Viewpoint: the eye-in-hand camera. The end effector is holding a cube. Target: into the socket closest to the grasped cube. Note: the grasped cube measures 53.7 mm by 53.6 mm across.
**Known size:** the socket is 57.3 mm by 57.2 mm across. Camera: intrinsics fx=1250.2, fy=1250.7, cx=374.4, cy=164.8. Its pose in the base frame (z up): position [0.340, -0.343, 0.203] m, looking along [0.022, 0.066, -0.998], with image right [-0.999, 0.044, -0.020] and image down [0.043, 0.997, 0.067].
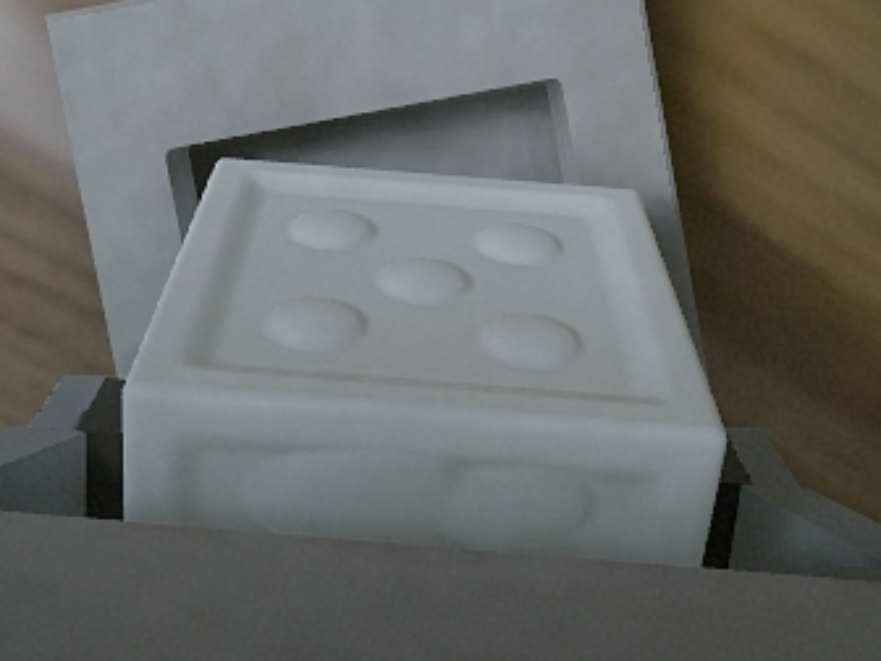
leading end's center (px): (411, 353)
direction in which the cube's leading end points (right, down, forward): [0.04, -0.39, 0.92]
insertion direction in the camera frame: [0.02, -0.07, 1.00]
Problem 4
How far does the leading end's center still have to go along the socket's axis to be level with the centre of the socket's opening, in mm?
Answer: Can't tell exactly when looking along the axis: about 0 to 17 mm. A side view would help.
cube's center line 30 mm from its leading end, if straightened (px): (414, 411)
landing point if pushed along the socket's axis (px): (410, 337)
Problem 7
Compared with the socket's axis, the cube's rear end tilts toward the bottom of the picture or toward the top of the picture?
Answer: down
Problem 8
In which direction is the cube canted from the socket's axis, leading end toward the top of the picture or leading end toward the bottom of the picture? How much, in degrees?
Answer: up, 19°
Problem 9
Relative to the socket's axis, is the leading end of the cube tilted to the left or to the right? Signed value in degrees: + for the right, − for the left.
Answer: 1
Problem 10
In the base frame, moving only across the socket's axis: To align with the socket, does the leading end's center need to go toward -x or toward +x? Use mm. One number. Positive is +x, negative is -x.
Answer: 2
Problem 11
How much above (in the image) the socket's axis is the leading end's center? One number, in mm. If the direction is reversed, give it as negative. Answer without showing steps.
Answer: -4
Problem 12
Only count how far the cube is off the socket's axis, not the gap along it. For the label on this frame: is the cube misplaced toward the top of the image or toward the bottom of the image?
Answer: Bottom
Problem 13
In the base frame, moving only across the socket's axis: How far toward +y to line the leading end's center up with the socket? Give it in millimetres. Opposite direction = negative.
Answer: -4
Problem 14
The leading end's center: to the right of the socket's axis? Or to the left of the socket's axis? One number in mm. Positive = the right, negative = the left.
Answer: 2
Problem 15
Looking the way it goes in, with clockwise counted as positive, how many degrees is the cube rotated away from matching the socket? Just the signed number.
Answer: +15
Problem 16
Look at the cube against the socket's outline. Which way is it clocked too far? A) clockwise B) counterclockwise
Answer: A
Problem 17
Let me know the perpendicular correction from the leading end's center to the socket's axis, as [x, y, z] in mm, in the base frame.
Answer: [1.7, -3.9, 0.0]
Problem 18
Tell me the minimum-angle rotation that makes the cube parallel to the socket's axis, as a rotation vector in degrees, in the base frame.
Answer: [19, -2, 0]
